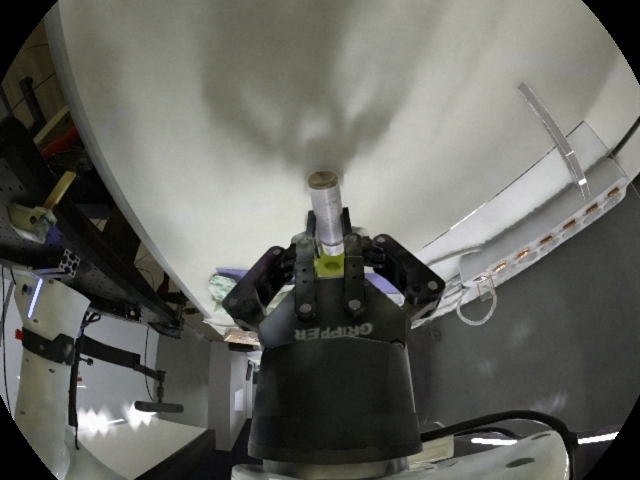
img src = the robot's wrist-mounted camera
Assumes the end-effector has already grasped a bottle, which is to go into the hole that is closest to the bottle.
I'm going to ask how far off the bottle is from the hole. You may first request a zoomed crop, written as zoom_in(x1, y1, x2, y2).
zoom_in(260, 160, 390, 290)
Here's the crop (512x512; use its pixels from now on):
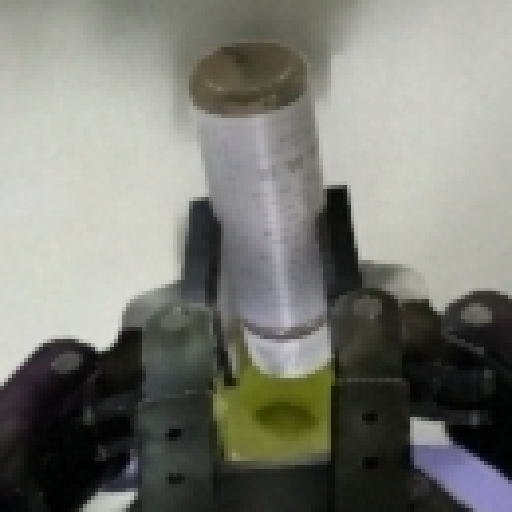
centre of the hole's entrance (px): [287, 390]
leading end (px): [292, 347]
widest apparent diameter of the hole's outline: 94 px
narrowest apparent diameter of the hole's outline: 84 px
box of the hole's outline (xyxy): [240, 349, 334, 433]
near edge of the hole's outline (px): [283, 433]
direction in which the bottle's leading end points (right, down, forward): [0.15, 0.71, 0.69]
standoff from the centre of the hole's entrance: 22.6 mm
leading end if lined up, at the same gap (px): [291, 347]
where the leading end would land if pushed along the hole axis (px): [288, 390]

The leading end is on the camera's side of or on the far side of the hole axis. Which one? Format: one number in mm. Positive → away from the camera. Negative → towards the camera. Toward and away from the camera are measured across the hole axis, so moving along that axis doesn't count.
+0.2

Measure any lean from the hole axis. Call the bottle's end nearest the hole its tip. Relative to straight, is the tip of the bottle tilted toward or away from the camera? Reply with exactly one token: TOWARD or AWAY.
TOWARD

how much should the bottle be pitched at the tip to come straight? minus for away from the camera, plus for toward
-13°

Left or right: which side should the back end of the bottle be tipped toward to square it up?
Right
